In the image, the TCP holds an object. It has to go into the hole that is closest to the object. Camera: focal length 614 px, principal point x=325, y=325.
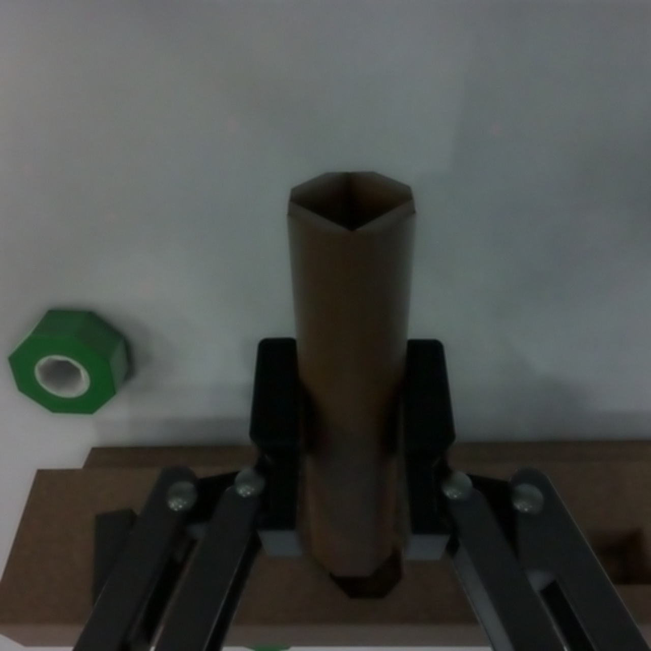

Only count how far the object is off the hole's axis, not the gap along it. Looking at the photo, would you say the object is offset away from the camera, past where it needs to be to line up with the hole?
Yes
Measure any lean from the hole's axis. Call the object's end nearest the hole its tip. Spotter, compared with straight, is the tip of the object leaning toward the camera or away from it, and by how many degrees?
Toward the camera, 12°
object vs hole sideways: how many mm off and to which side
3.2 mm, left
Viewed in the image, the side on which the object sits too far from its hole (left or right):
Left
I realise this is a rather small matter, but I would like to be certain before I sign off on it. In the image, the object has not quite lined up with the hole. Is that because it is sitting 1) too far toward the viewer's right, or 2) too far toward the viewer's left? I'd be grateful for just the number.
2
